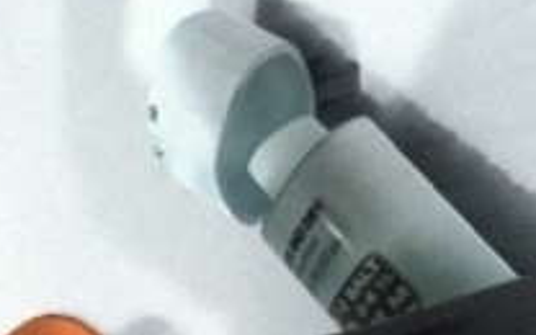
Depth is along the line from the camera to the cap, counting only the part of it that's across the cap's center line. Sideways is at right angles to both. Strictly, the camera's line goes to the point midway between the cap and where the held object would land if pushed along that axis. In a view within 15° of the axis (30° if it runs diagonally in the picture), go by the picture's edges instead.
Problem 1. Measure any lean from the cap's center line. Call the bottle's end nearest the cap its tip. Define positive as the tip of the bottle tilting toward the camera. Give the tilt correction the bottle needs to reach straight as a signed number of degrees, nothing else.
-9.6

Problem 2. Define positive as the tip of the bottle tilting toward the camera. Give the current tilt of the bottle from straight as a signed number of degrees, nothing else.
9.6

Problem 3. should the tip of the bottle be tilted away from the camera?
yes

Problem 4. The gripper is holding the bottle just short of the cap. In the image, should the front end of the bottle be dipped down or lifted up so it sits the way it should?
down

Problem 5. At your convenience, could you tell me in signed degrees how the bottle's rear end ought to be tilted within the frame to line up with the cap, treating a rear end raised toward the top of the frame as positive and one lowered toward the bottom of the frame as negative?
+16.8°
